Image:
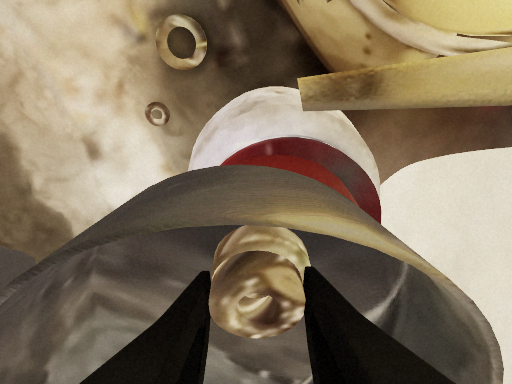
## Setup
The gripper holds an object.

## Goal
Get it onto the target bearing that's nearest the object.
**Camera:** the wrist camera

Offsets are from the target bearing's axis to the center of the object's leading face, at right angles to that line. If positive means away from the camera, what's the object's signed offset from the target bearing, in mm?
-2 mm

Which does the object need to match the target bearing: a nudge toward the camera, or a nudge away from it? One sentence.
It needs a nudge away from the camera.

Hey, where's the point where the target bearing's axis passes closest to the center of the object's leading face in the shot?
(262, 289)

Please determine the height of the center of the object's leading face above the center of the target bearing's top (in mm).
6 mm

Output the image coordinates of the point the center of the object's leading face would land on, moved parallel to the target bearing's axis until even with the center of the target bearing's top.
(256, 275)

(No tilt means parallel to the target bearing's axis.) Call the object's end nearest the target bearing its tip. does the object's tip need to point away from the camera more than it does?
yes

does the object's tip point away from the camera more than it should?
no

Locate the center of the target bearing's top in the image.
(261, 279)

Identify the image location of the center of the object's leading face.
(256, 285)

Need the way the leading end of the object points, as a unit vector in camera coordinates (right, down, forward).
[-0.01, -0.49, 0.87]

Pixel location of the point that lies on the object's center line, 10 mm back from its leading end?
(257, 307)
